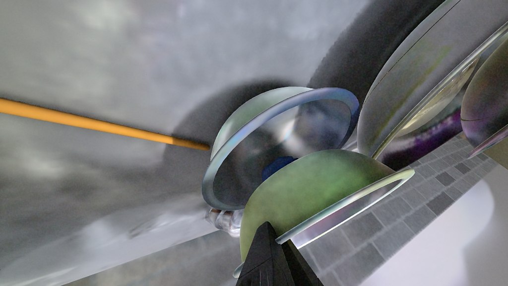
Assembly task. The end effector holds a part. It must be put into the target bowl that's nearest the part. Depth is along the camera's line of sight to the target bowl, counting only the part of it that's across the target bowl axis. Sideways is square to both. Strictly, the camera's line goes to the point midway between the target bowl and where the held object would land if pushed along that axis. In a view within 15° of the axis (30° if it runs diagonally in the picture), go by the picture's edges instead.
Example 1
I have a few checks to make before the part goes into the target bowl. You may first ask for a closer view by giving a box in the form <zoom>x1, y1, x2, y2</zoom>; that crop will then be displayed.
<zoom>140, 40, 370, 270</zoom>
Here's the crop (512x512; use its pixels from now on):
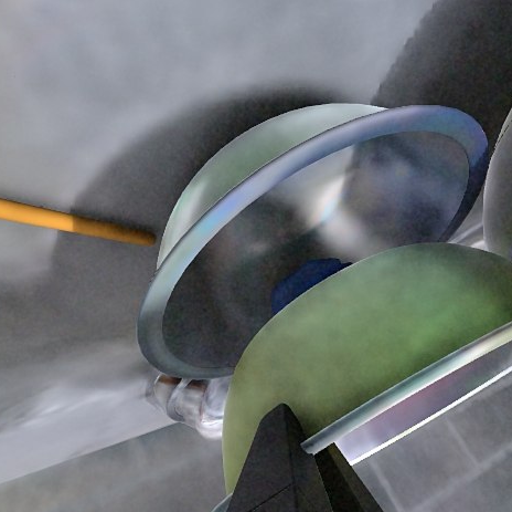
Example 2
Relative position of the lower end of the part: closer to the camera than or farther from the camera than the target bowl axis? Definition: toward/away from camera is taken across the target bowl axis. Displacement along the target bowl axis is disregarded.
farther
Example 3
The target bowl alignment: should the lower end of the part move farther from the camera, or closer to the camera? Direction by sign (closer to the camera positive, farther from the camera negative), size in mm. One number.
14
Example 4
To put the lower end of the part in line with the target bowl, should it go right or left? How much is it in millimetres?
right, 5 mm
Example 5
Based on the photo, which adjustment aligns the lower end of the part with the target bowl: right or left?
right
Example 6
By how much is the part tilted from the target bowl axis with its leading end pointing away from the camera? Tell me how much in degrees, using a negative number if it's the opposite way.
-1
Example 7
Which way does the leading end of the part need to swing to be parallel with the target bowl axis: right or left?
left
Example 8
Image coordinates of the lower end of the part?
[342, 315]
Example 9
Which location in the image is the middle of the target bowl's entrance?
[326, 273]
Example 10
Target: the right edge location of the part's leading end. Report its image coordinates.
[441, 254]
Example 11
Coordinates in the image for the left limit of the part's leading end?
[247, 373]
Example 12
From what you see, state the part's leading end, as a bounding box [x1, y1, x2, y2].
[239, 240, 440, 375]
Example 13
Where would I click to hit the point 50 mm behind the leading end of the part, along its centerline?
[408, 420]
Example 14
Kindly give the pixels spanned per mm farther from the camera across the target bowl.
0.9
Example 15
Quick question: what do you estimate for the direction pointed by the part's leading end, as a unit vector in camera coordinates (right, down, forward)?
[-0.43, -0.74, 0.52]
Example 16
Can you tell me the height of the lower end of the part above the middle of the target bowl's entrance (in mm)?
15 mm
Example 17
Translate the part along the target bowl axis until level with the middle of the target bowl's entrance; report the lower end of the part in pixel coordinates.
[324, 289]
